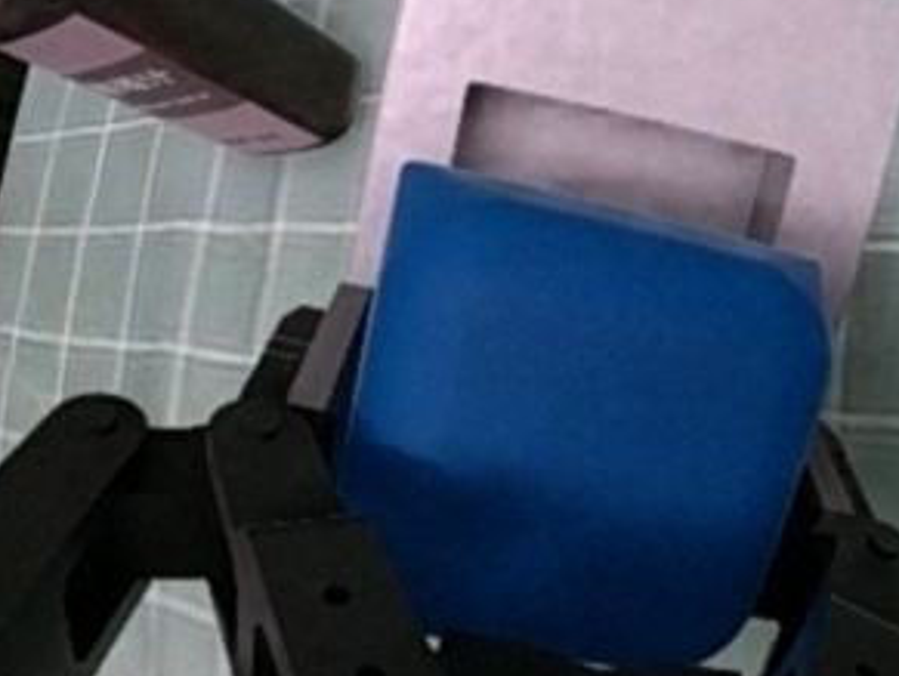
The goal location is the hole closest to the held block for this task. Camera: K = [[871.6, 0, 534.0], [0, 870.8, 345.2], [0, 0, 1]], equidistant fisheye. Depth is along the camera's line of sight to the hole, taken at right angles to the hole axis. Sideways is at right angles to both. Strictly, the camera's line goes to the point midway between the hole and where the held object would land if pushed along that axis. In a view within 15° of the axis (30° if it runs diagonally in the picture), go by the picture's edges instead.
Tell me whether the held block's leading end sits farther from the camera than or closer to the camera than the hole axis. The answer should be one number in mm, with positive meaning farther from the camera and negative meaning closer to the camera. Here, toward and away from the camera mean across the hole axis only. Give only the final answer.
5.5
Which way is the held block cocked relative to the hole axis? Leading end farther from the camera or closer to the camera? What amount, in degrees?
Farther, 8 deg
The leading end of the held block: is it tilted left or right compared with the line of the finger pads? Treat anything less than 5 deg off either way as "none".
none
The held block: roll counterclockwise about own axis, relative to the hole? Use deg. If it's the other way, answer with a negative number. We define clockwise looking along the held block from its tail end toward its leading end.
-2
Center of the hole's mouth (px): (600, 281)
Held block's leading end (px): (549, 366)
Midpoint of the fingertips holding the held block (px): (560, 384)
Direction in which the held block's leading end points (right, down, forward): [-0.07, -0.20, 0.98]
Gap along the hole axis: 18.7 mm
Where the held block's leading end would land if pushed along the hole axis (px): (540, 333)
